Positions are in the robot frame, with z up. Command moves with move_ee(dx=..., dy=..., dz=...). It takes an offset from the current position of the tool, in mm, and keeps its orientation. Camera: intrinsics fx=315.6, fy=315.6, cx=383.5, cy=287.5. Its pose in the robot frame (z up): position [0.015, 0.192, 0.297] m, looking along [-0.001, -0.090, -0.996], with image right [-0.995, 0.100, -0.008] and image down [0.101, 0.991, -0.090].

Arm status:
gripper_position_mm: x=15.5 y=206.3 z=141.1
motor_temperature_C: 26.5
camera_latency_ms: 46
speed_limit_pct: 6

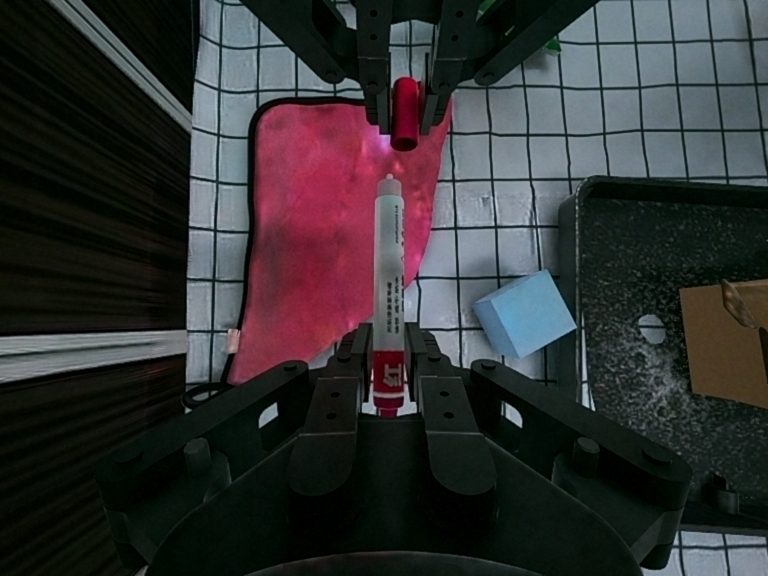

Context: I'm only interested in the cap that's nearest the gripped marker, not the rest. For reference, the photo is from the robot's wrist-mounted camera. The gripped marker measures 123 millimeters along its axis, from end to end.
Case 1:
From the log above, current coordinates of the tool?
x=15.5 y=206.3 z=141.1
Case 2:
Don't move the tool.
move_ee(dx=0.0, dy=0.0, dz=0.0)
